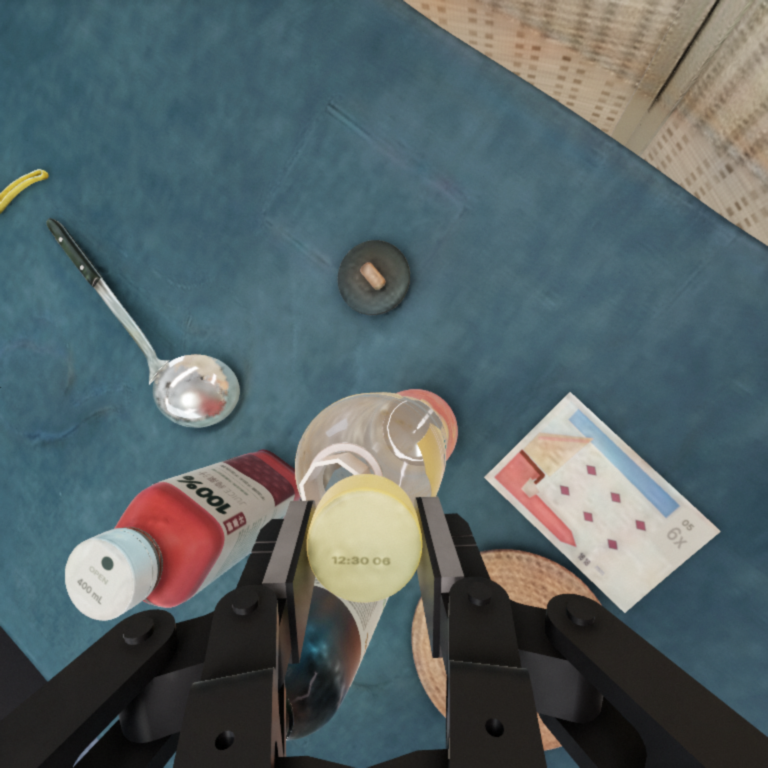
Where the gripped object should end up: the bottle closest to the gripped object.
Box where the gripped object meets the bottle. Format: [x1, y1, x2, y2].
[230, 430, 490, 690]
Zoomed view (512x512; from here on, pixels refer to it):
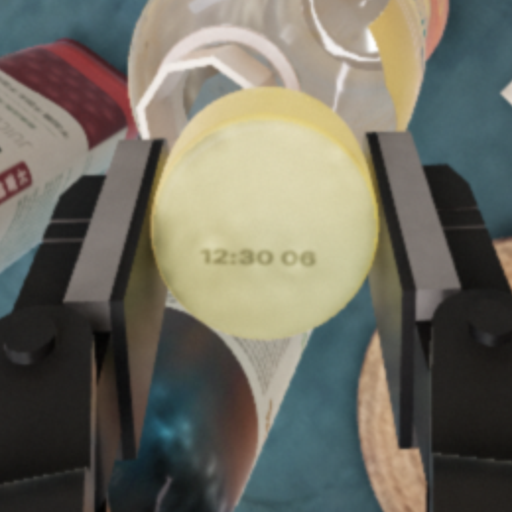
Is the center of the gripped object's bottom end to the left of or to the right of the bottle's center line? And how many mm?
Right, 18.7 mm
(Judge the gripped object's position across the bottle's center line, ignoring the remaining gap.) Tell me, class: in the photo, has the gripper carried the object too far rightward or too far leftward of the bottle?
It has carried it too far rightward.
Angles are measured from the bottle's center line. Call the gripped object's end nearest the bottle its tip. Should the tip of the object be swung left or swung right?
It should be swung right.
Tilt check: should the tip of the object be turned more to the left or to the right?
right
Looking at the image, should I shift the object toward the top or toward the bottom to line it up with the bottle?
Shift it toward the top of the image.
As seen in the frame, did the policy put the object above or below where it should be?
Below
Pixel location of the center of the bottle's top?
(200, 124)
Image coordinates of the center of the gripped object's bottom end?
(266, 185)
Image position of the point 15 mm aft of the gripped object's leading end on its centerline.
(265, 224)
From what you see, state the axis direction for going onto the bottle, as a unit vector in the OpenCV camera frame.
[0.21, -0.01, 0.98]
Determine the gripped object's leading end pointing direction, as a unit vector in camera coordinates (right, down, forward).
[-0.03, -0.03, 1.00]
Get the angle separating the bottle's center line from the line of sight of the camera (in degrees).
24°
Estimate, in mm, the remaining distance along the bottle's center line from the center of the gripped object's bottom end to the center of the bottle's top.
24.2 mm
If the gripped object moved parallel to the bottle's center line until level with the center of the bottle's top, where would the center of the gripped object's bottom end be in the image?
(301, 142)
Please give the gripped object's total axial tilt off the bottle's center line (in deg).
14°
